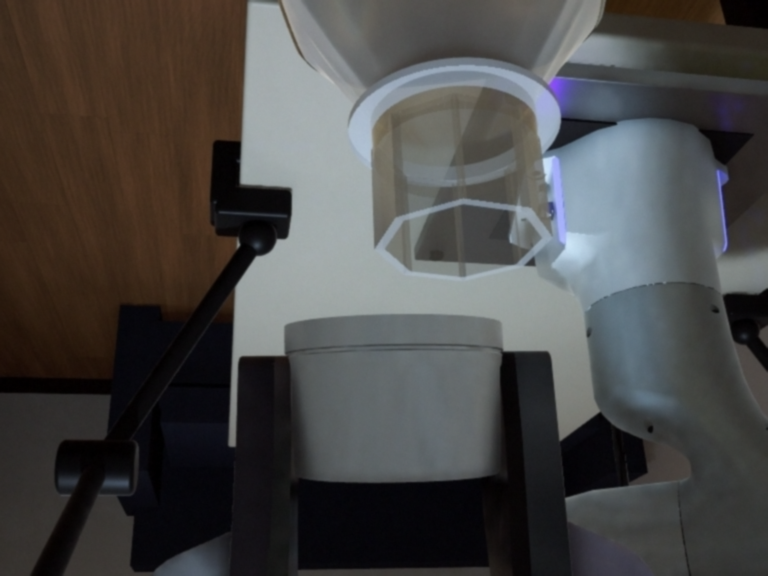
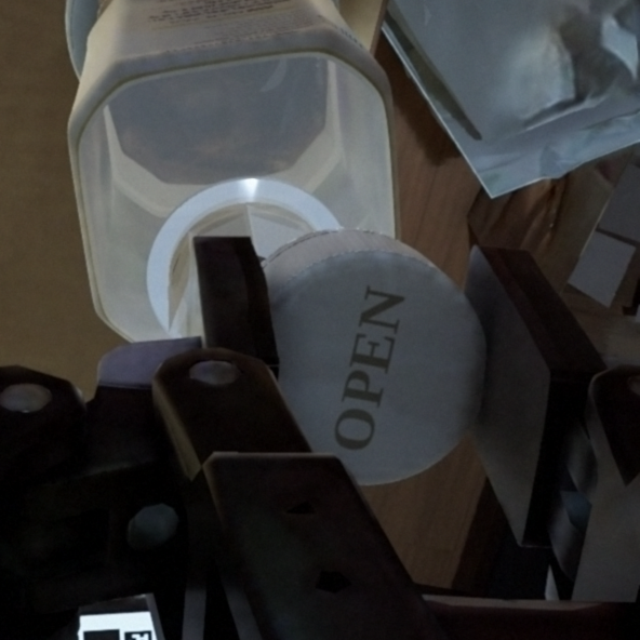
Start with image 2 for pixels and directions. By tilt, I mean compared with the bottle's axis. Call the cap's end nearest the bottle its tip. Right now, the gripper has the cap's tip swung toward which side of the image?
Left
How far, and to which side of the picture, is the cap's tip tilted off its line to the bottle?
5° to the left
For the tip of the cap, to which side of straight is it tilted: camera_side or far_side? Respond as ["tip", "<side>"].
["tip", "far_side"]
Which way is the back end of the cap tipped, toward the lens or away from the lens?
Toward the lens
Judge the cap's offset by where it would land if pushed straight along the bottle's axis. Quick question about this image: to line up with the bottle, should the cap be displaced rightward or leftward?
It should be displaced leftward.
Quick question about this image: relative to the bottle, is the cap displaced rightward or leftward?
It's displaced rightward.
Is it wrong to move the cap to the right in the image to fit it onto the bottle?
Yes
